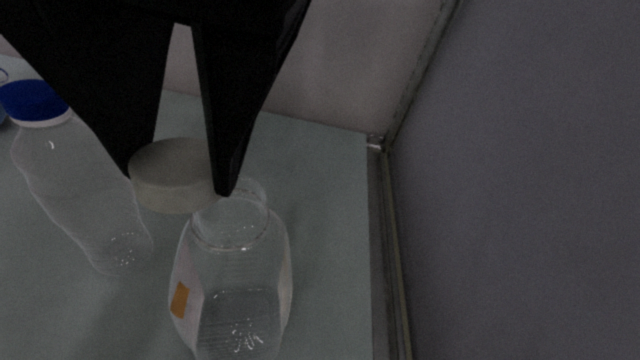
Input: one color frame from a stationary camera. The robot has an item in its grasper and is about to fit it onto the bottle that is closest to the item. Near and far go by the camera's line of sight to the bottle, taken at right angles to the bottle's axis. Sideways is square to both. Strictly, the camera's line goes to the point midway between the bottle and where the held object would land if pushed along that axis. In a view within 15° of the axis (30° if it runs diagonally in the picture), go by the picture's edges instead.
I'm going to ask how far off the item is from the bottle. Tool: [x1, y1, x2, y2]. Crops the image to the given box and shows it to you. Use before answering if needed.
[50, 40, 360, 350]
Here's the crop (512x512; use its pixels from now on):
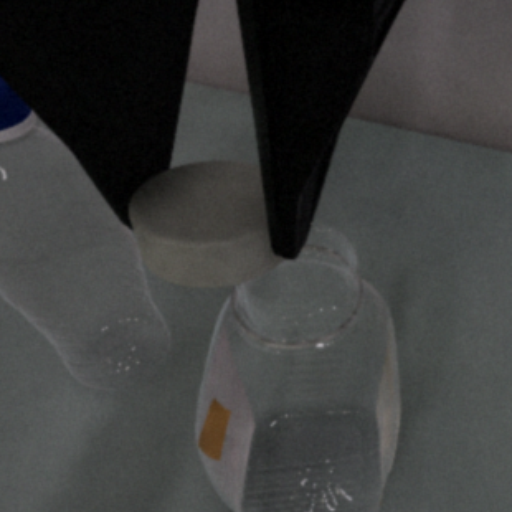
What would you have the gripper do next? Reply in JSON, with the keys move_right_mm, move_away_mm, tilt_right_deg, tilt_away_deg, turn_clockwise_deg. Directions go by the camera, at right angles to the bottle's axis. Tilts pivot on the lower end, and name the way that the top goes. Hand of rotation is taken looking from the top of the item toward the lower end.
{"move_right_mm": 19.9, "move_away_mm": -12.0, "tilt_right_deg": -3, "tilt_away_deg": -5, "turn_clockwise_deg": 0}
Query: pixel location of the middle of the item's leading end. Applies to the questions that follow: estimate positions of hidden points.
[222, 237]
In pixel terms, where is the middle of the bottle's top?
[296, 260]
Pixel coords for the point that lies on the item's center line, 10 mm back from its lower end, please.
[218, 212]
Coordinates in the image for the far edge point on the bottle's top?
[287, 220]
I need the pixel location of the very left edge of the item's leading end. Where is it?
[140, 247]
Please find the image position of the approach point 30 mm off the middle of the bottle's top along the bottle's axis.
[290, 187]
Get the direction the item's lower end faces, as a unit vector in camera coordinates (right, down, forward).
[-0.18, 0.77, 0.61]
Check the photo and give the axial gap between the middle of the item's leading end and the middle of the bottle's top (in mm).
3
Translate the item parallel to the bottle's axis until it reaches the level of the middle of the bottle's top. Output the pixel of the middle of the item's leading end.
[224, 244]
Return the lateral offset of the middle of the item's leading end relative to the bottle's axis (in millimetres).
23
